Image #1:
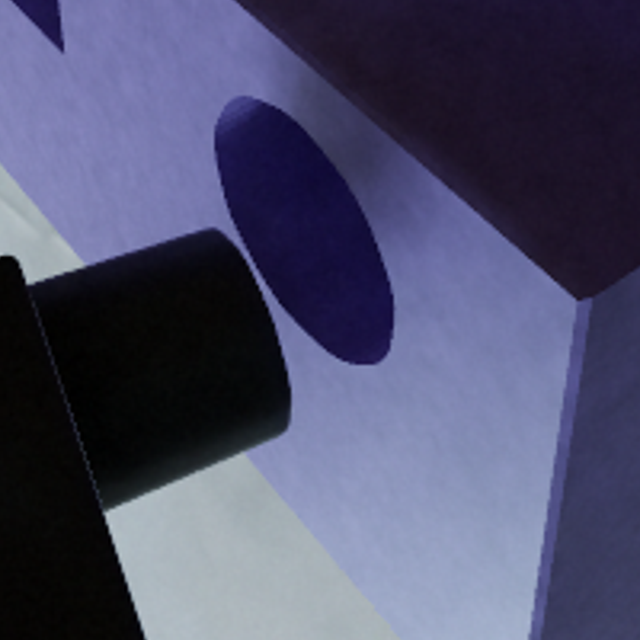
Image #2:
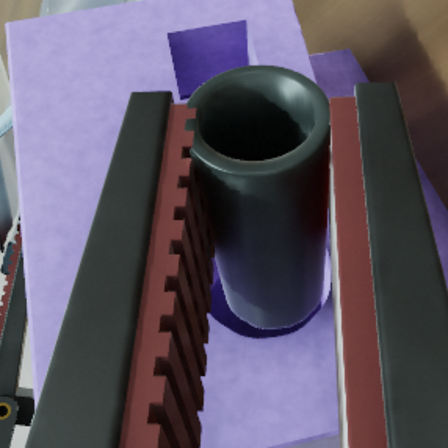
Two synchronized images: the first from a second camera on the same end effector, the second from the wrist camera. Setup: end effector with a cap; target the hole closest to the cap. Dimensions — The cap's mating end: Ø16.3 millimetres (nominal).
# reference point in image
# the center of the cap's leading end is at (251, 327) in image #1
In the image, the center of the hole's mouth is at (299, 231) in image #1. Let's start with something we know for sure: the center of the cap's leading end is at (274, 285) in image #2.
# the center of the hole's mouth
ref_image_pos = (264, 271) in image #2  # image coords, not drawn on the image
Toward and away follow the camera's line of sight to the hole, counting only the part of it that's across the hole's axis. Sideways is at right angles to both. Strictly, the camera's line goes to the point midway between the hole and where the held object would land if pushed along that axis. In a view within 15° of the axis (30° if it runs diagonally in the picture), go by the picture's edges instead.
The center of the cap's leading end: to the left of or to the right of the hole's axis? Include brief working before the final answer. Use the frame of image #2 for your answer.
Leading end at (274, 285), hole at (264, 271)
Gap along the axis ≈ 8.4 mm
Pushed straight in, it lands at (273, 302)
Its miss has a component of 9.9 px to the right
Scale that way ≈ 6.16 px/mm
Offset = 9.9 / 6.16 = 1.6 mm
=> Right

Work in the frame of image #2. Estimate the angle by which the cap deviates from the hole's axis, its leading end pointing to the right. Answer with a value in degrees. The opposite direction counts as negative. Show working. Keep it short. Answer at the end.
Leading end at (274, 285)
30 mm back along its center line: (260, 159)
If it were straight, that would be at (276, 203)
The difference has a component of 16.2 px to the left
At about 8.58 px/mm, that's 16.2 / 8.58 = 1.9 mm
Its rear end leans asin(1.9 / 30) = 4° that way, so its leading end points to the right
=> 4

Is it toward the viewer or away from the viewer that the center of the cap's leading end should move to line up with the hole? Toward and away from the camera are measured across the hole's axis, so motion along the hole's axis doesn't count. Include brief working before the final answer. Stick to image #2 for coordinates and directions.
Image #2: leading end at (274, 285), hole at (264, 271)
Image #1: leading end at (251, 327), hole at (299, 231)
Let g be the gap along the axis, d the offset away from image #2's camera, and s the offset to the right in image #2
s ≈ 1.6 mm
In image #2 it looks -2.2 mm out along the axis: 0.33 g + 0.94 d - 0.02 s = -2.2
In image #1 it looks 6.3 mm out along the axis: 0.91 g + 0.16 d - 0.38 s = 6.3
Solving: g = 8.5 mm, d = -5.3 mm
=> Away

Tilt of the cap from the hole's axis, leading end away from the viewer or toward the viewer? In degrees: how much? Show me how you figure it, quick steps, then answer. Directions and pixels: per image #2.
If it were straight, the cap would be seen about 18° from end-on
It's seen about 30° from end-on
Its rear end leans 30 - 18 = 12° away from the viewer, so its leading end points toward the viewer
=> 12° toward
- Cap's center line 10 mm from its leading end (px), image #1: (119, 376)
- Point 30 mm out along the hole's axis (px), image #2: (263, 193)
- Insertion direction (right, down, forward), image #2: [-0.02, 0.46, 0.89]
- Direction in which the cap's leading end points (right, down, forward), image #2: [0.04, 0.63, 0.78]
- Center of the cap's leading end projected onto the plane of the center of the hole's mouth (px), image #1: (344, 272)
